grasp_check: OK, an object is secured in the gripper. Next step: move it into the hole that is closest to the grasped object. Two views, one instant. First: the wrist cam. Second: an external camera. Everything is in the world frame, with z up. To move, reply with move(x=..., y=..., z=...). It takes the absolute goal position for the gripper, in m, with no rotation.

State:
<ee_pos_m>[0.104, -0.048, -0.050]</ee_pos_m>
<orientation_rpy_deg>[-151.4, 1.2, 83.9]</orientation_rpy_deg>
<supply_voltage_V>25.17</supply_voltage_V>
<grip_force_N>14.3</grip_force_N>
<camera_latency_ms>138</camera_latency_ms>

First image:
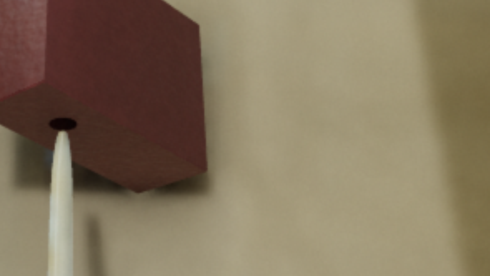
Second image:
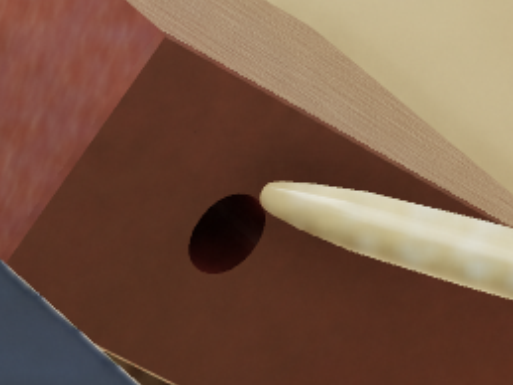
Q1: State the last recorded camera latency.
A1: 138 ms

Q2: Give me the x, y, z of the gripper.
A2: [0.104, -0.048, -0.050]

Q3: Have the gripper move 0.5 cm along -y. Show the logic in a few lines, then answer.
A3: Now at [0.104, -0.048, -0.050]
Move by [0.000, -0.005, 0.000]
x: 0.104 + 0.000 = 0.104
y: -0.048 - 0.005 = -0.053
z: -0.050 + 0.000 = -0.050
Answer: move(x=0.104, y=-0.053, z=-0.050)
